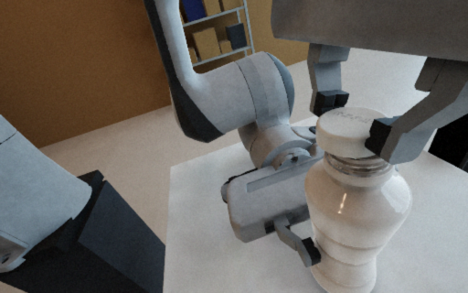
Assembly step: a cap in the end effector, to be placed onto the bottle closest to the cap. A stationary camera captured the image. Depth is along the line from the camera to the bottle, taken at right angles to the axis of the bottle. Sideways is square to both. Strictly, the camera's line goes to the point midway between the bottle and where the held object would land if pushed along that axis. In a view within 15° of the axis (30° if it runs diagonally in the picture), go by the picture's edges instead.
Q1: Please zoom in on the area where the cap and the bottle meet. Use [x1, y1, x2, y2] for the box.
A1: [300, 50, 440, 190]
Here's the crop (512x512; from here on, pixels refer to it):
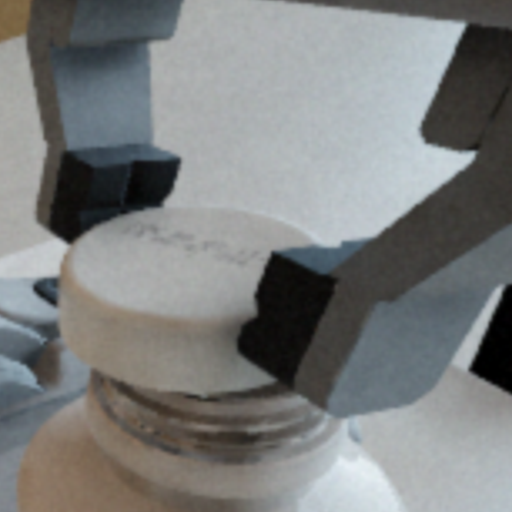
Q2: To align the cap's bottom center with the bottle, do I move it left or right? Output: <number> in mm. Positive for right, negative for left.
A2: 5.5
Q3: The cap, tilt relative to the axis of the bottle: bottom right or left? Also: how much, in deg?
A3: Right, 1 degree
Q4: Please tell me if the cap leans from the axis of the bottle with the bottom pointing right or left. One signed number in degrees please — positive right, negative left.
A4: 1
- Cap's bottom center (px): (181, 321)
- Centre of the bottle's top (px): (217, 338)
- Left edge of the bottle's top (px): (109, 328)
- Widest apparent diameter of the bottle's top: 235 px
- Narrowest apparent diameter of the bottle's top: 119 px
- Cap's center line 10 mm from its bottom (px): (186, 271)
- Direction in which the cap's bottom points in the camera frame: [0.25, 0.79, 0.56]
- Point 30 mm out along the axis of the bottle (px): (244, 173)
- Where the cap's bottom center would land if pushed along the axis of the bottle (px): (179, 336)
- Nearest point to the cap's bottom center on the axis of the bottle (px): (220, 323)
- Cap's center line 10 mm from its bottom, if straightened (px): (187, 272)
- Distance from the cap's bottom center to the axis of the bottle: 5.6 mm
